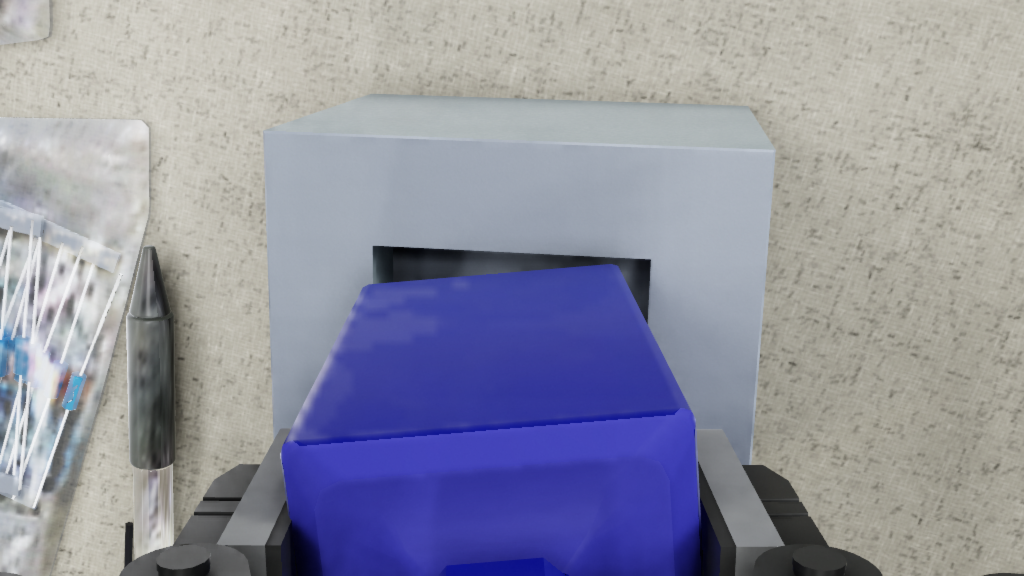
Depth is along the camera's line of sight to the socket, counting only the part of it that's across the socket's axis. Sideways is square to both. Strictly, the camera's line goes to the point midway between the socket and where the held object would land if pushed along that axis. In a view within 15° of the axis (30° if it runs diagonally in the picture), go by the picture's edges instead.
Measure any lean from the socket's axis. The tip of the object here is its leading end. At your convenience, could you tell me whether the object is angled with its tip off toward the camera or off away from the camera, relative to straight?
Away
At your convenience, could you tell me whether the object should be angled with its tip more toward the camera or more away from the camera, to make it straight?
Toward
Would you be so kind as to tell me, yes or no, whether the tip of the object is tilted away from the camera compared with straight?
Yes
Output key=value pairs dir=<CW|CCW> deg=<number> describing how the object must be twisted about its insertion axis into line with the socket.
dir=CW deg=6
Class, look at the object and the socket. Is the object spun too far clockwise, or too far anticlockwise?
anticlockwise
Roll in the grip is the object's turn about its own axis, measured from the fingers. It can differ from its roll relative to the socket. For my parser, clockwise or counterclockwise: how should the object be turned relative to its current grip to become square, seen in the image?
clockwise
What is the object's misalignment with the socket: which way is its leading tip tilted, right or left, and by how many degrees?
Left, 7 degrees
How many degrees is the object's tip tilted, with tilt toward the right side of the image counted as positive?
-7°
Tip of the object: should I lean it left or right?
Right.
